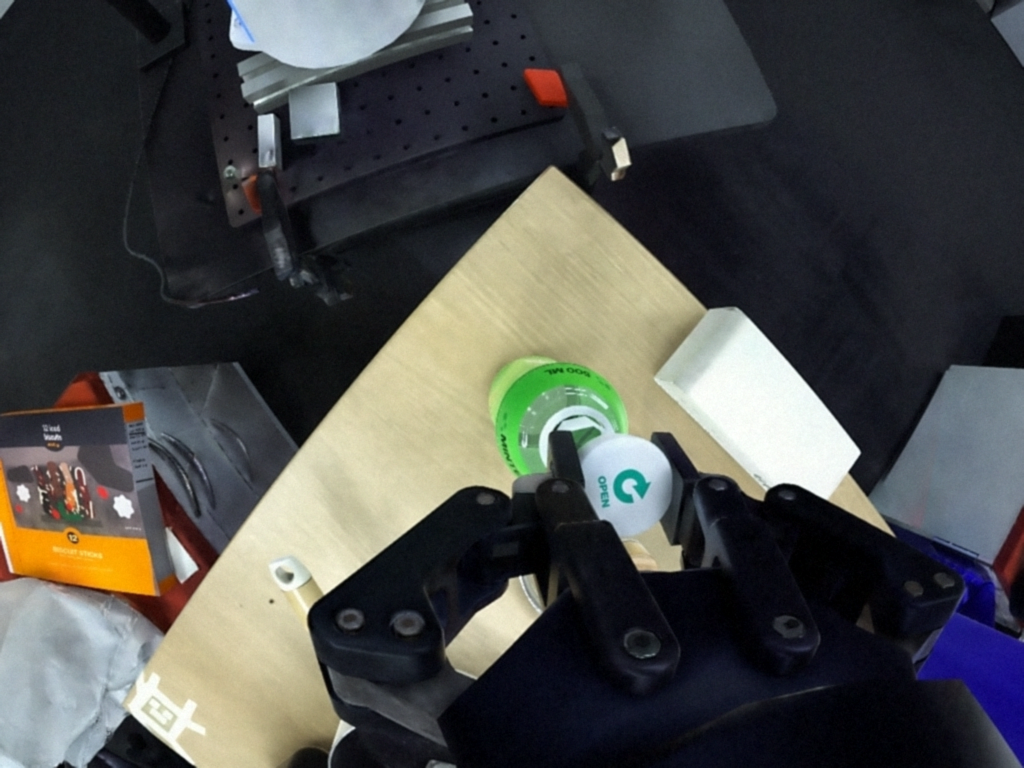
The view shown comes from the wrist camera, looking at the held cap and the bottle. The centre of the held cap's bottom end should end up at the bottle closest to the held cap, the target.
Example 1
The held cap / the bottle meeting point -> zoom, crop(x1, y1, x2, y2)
crop(520, 330, 710, 520)
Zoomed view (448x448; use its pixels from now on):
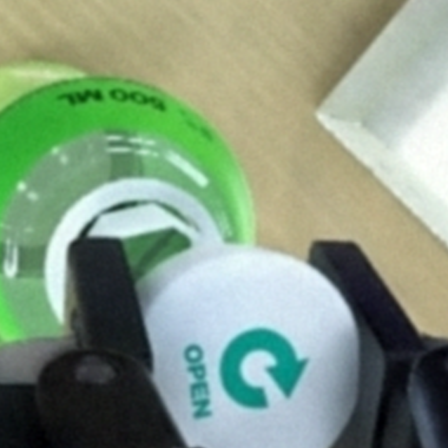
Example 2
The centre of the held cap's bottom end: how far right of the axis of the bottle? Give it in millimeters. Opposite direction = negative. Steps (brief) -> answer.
Leading end at (217, 351), bottle at (159, 292)
Gap along the axis ≈ 31.7 mm
Pushed straight on, it lands at (168, 303)
Its miss has a component of 9.1 px right
Scale that way ≈ 6.03 px/mm
Offset = 9.1 / 6.03 = 1.5 mm
Final answer: 1.5
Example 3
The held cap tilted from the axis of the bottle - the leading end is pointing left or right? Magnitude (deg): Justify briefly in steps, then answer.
Leading end at (217, 351)
20 mm back along its center line: (249, 368)
If it were straight, that would be at (258, 392)
The difference has a component of 10.2 px left
At about 7.88 px/mm, that's 10.2 / 7.88 = 1.3 mm
Its rear end leans asin(1.3 / 20) = 4° that way, so its leading end points right
Final answer: right, 4°
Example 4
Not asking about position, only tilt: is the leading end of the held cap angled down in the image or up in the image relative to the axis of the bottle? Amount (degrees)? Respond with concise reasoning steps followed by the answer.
Leading end at (217, 351)
20 mm back along its center line: (249, 368)
If it were straight, that would be at (258, 392)
The difference has a component of 23.4 px up in the image
At about 7.91 px/mm, that's 23.4 / 7.91 = 3.0 mm
Its rear end leans asin(3.0 / 20) = 9° that way, so its leading end points down in the image
Final answer: down, 9°
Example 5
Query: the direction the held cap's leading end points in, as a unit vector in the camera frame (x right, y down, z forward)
[0.00, 0.08, 1.00]
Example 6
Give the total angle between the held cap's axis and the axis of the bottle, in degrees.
9°
